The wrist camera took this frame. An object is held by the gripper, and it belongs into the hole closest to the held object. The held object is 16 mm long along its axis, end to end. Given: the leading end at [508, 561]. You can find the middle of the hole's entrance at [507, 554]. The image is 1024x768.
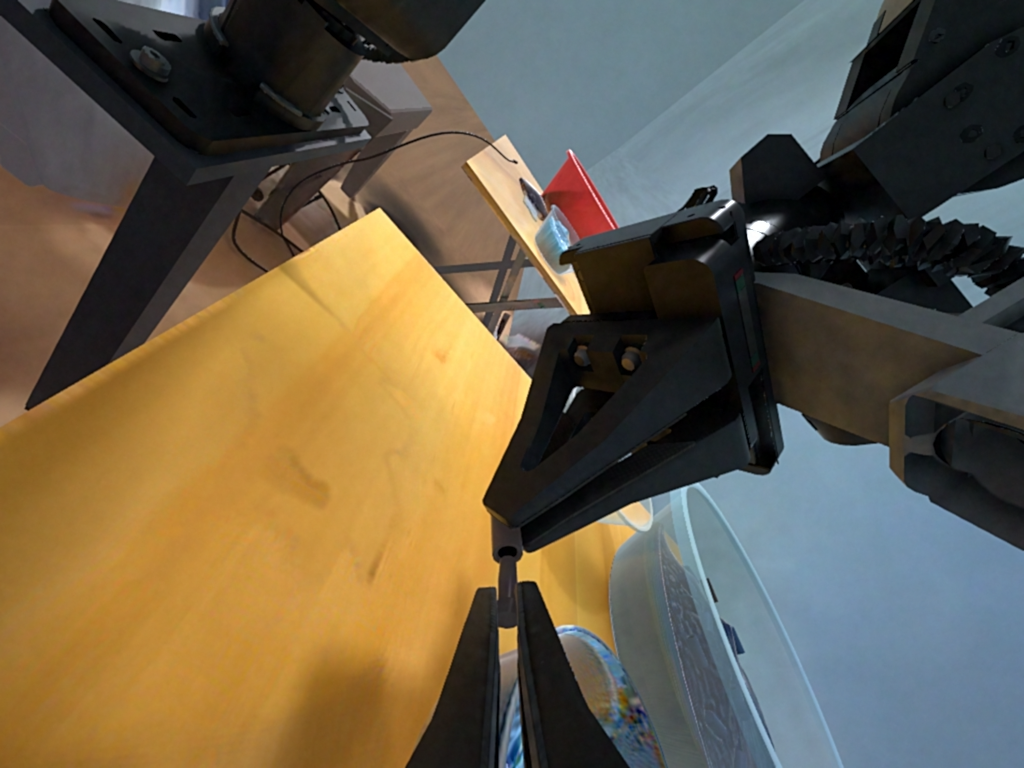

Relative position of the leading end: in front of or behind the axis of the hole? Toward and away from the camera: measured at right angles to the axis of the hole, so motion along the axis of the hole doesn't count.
behind
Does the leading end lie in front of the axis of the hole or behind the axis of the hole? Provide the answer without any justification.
behind
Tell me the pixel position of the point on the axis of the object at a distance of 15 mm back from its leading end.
[507, 616]
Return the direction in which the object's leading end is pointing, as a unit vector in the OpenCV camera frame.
[0.01, -0.44, 0.90]
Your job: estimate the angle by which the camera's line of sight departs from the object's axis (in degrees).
51 degrees
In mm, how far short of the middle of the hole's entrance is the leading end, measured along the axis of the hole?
1.1 mm
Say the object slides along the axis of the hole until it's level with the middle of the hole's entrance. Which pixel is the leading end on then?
[507, 558]
